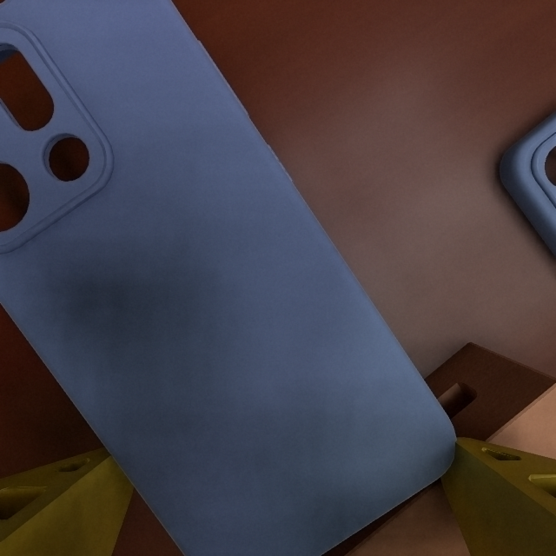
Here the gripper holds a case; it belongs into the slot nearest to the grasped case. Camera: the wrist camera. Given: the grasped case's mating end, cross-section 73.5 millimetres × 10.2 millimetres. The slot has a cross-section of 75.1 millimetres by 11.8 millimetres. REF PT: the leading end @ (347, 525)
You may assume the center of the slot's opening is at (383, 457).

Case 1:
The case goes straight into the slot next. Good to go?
No. Tilt the case's tail end 6.1° to the left, pivoting on its leading end. Move the case 0.0206 m to the right and 0.0216 m further from the camera. Then slide it straight in.
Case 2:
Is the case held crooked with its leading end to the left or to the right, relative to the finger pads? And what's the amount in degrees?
right, 32.0°
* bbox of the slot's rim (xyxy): [296, 380, 481, 542]
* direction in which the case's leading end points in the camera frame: [0.56, 0.83, 0.05]
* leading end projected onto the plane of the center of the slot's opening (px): (373, 554)
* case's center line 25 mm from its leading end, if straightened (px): (285, 455)
